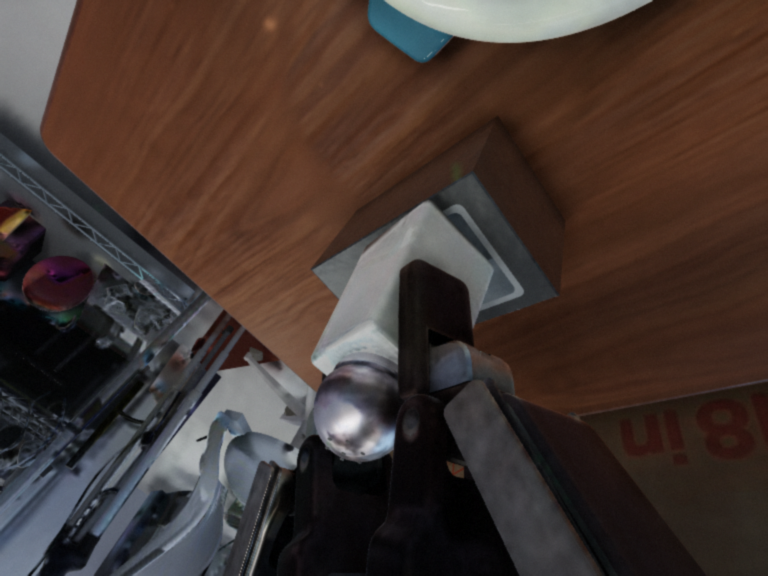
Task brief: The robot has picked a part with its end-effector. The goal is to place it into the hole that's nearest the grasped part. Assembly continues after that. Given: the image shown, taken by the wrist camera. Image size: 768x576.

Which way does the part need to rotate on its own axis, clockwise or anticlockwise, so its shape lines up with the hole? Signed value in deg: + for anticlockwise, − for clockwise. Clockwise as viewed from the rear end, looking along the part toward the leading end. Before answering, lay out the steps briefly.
Across its leading end, its midline runs from (395, 222) to (459, 287)
Matched to the hole, that would run from (398, 220) to (455, 289)
So it's rolled about 6° anticlockwise
Final answer: -6
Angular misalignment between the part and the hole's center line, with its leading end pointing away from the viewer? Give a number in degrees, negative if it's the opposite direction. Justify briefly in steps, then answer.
If it were straight, the part would be seen about 38° from end-on
It's seen about 39° from end-on
Its rear end leans 39 - 38 = 1° away from the viewer, so its leading end points toward the viewer
Final answer: -1
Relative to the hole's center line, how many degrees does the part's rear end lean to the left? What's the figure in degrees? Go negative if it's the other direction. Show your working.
Leading end at (428, 256)
50 mm back along its center line: (384, 359)
If it were straight, that would be at (381, 356)
The difference has a component of 3.7 px to the right
At about 3.58 px/mm, that's 3.7 / 3.58 = 1.0 mm
Its rear end leans asin(1.0 / 50) = 1° that way, so its leading end points to the left
Final answer: -1
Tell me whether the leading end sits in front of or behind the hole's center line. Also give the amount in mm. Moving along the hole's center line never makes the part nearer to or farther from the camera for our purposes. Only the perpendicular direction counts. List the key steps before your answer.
Leading end at (428, 256), hole at (445, 272)
Gap along the axis ≈ 3.9 mm
Pushed straight in, it lands at (431, 250)
Its miss has a component of 14.9 px toward the viewer
Scale that way ≈ 2.12 px/mm
Offset = 14.9 / 2.12 = 7.0 mm
Final answer: in front, 7.0 mm
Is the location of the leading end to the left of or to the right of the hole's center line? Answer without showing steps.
left
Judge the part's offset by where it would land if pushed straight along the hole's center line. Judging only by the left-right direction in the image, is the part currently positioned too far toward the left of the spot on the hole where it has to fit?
Yes
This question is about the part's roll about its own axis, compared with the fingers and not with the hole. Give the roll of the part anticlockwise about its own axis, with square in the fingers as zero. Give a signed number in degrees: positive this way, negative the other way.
-1
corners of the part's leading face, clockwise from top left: (365, 245), (430, 195), (497, 267), (426, 305)
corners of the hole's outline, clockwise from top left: (378, 254), (457, 210), (517, 291), (435, 321)
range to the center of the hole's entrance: 16.6 cm
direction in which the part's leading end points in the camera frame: [0.32, -0.63, 0.71]
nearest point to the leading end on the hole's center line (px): (442, 278)
